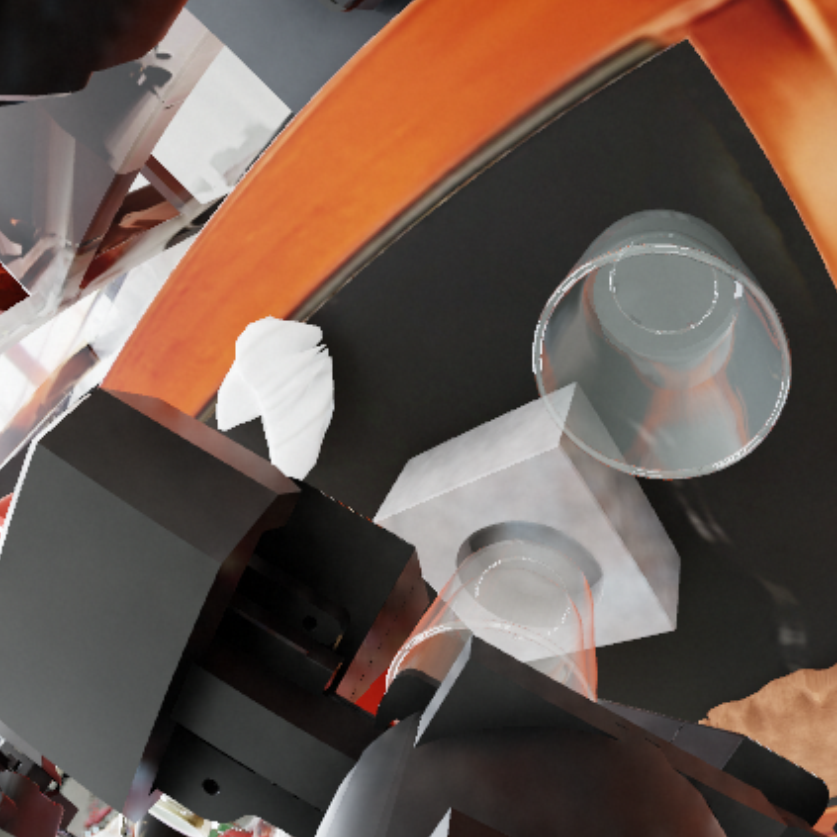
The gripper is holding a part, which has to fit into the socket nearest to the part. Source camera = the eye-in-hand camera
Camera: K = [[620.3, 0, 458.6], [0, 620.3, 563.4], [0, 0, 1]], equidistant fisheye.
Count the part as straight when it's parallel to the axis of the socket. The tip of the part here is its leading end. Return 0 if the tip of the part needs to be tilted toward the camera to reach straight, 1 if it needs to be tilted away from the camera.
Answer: 0
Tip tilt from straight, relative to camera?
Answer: 18° away from the camera.
